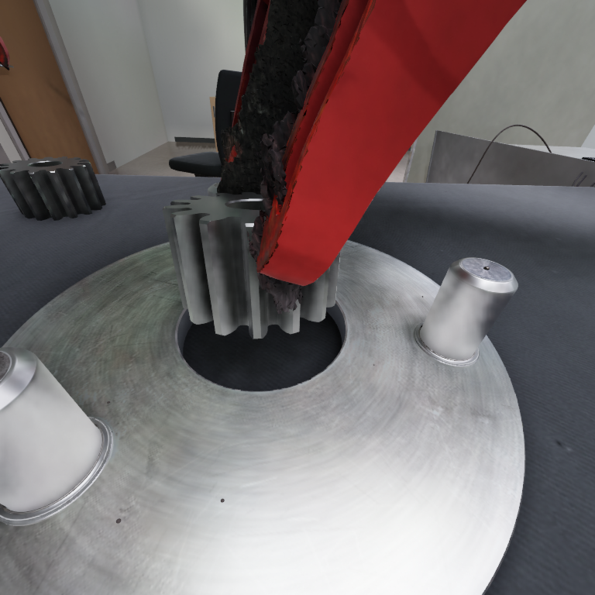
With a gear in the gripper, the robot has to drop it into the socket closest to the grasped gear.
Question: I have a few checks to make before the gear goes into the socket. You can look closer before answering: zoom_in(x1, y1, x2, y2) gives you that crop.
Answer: zoom_in(70, 130, 440, 500)
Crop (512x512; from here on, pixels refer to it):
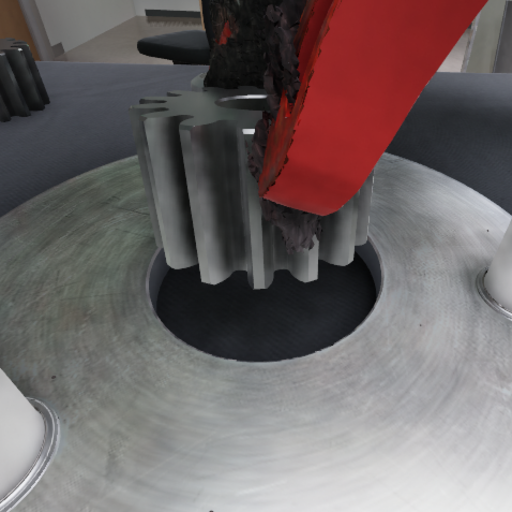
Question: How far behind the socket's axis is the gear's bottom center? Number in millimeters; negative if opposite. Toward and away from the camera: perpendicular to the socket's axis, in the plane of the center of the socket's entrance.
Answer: -0.2
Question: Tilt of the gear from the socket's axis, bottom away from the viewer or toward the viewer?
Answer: Toward
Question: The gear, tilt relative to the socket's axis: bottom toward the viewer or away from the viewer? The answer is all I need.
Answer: Toward
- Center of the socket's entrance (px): (268,260)
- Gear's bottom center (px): (265,228)
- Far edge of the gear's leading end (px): (263,189)
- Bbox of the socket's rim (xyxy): [148, 199, 380, 358]
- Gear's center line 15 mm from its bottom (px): (262,158)
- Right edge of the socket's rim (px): (378,254)
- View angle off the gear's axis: 62°
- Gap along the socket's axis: 9.2 mm
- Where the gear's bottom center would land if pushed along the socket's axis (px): (266,260)
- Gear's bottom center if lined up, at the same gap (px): (267,227)
